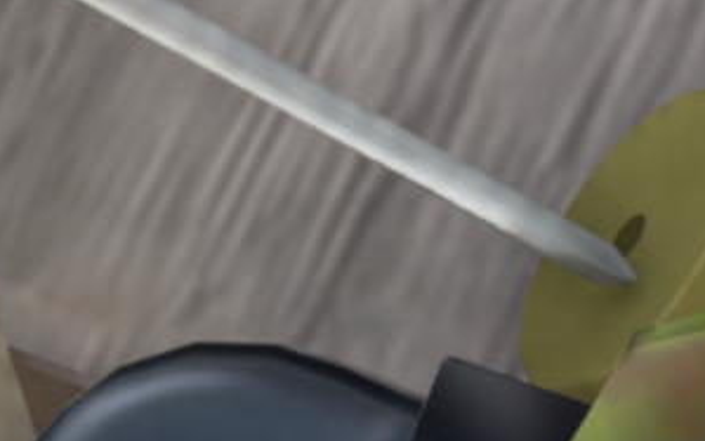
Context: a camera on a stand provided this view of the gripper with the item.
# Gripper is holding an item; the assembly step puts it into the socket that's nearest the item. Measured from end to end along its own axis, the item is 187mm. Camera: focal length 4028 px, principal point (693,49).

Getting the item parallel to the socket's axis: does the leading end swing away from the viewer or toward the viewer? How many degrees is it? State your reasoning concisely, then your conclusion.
If it were straight, the item would be seen about 66° from end-on
It's seen about 73° from end-on
Its rear end leans 73 - 66 = 7° away from the viewer, so its leading end points toward the viewer
Answer: Away, 7°
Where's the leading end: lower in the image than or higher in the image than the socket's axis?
Lower
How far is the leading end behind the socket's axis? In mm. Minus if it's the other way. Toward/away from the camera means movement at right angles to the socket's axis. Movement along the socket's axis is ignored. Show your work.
Leading end at (633,281), socket at (628,237)
Gap along the axis ≈ 0.7 mm
Pushed straight in, it lands at (638,284)
Its miss has a component of 34.7 px toward the viewer
Scale that way ≈ 3.5 px/mm
Offset = 34.7 / 3.5 = 9.9 mm
Answer: -9.9
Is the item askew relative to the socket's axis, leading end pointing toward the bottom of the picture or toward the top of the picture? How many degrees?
Up, 4°
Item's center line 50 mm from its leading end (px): (254,70)
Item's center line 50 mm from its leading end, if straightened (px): (281,52)
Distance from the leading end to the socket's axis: 10.7 mm
